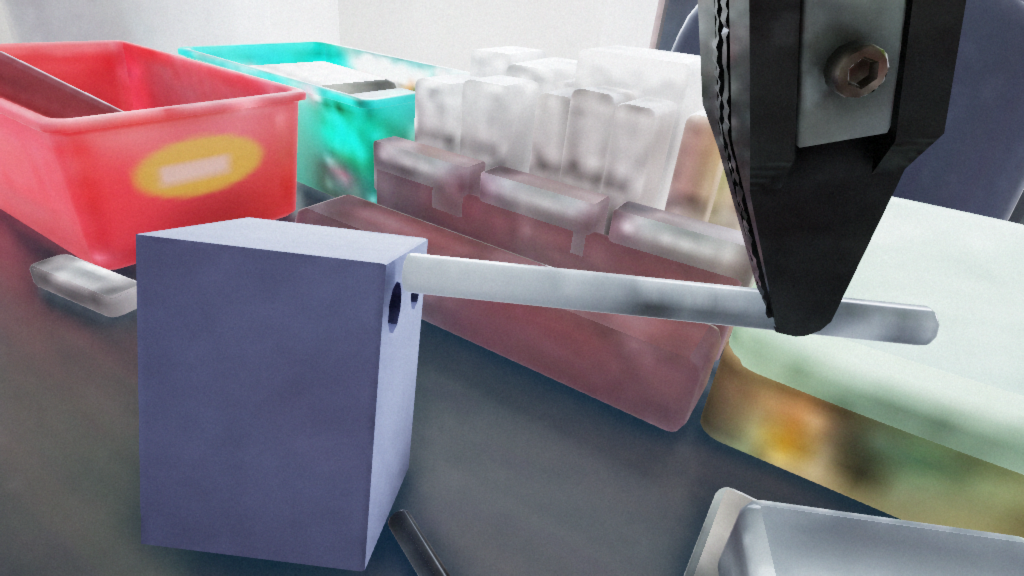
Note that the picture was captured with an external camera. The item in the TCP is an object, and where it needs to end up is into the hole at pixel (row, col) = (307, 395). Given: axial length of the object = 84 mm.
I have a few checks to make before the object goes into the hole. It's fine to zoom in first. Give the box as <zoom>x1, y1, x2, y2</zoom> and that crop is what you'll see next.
<zoom>350, 140, 600, 390</zoom>
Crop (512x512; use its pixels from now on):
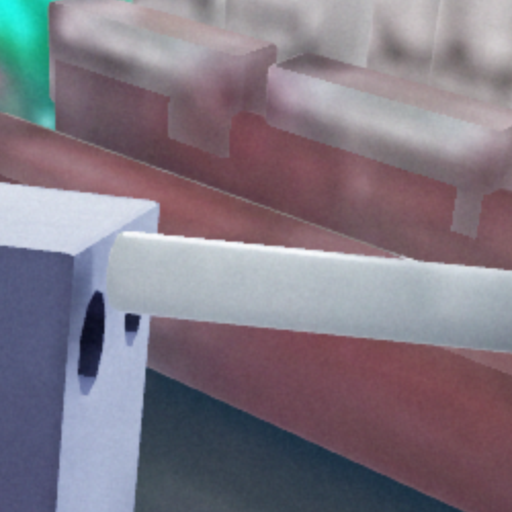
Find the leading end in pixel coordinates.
(113, 271)
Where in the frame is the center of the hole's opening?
(92, 343)
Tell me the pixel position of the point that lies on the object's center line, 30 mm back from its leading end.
(488, 309)
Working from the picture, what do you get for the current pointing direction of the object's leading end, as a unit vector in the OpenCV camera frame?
[-0.99, -0.10, 0.02]
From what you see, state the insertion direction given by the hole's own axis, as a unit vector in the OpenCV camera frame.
[-0.99, -0.12, 0.01]
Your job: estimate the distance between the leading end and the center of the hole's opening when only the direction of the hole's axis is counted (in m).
0.0023 m
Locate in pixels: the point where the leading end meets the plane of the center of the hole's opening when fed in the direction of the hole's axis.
(85, 267)
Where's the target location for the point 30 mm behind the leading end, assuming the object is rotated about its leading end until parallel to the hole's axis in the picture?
(487, 315)
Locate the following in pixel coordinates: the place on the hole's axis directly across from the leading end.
(118, 346)
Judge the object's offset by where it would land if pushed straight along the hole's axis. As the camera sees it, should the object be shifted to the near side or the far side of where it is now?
the far side
